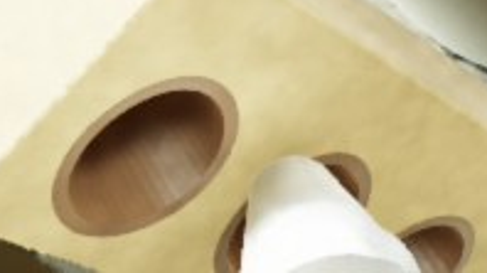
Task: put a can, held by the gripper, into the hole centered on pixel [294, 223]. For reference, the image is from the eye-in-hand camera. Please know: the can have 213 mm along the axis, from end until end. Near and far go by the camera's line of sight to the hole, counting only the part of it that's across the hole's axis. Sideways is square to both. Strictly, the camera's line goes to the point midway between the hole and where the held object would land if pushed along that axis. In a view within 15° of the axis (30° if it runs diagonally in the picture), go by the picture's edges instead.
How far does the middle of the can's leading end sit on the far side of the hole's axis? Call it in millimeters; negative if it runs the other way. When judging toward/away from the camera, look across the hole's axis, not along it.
-21.0
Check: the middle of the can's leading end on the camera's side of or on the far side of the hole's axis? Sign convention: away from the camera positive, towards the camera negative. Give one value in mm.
-21.0
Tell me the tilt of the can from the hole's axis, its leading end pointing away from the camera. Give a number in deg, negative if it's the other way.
20
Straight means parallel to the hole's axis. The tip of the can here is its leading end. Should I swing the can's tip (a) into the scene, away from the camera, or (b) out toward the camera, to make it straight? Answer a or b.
b
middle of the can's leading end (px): (288, 184)
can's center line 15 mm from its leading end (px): (303, 228)
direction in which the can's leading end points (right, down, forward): [-0.13, -0.36, 0.92]
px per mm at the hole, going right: 4.3
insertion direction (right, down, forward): [-0.44, -0.52, 0.73]
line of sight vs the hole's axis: 59°
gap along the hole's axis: 4.0 mm
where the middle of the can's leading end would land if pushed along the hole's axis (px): (279, 171)
